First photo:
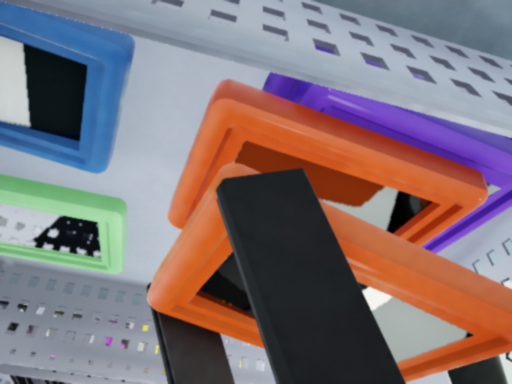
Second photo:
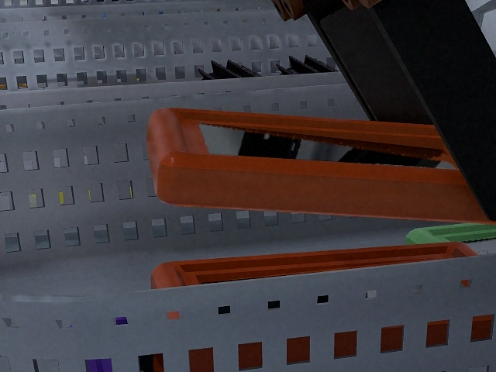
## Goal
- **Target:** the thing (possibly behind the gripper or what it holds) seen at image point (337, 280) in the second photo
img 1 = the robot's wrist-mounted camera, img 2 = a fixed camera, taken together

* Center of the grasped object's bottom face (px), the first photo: (326, 285)
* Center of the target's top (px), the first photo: (315, 216)
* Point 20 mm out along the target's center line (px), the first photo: (316, 261)
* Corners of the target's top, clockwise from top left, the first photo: (218, 105), (491, 201), (373, 282), (167, 228)
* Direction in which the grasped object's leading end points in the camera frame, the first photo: [0.16, -0.73, 0.66]
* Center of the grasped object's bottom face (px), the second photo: (330, 185)
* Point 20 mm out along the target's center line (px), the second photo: (336, 215)
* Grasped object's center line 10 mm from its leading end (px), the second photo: (333, 152)
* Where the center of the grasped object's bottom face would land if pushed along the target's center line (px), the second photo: (331, 283)
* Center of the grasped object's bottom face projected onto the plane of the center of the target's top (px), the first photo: (323, 214)
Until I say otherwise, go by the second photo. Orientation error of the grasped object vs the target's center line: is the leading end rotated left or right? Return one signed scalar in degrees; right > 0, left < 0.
-6
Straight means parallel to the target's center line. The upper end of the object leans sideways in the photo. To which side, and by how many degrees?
Right, 6°
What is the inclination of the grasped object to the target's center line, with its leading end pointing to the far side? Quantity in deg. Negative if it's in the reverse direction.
-1
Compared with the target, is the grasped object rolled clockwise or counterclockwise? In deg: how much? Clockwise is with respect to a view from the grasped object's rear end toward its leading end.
4° clockwise
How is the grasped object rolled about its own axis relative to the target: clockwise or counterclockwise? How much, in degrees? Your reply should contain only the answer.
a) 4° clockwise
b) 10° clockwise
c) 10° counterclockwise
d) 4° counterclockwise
a
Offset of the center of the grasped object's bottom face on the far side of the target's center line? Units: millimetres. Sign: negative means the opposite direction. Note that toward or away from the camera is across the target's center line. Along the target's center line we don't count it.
-3
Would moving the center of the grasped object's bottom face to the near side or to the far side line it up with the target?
Far side
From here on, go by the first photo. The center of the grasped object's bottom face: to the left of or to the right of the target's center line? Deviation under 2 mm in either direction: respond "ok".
Right
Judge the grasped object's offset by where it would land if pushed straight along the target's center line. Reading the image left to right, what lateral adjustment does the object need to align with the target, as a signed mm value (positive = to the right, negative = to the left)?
-3 mm
